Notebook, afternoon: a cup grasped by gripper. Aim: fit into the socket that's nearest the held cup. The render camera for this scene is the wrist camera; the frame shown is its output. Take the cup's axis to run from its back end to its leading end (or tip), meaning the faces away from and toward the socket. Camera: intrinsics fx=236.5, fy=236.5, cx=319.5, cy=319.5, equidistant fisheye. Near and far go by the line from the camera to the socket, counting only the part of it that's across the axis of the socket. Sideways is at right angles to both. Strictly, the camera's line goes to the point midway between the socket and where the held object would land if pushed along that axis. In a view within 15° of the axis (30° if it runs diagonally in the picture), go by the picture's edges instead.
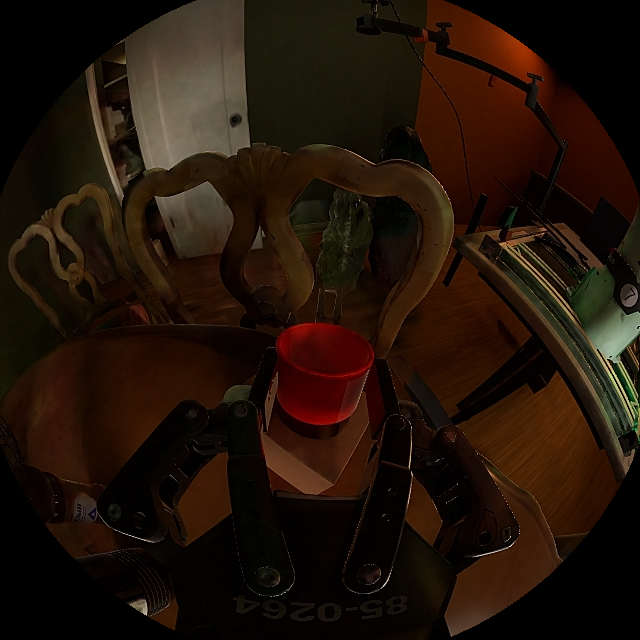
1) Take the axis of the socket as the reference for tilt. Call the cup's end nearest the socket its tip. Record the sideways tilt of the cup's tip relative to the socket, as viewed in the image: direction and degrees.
Right, 16°

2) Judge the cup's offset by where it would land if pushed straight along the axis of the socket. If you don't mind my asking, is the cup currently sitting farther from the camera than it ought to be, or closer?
farther

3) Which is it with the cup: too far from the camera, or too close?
Too far from the camera, 1.4 mm.

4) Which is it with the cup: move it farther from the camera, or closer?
Move it closer to the camera, 1.4 mm.

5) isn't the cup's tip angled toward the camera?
yes

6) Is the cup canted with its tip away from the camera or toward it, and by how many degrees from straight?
Tip toward the camera, 3°

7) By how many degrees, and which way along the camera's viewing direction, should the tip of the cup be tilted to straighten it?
3° away from the camera
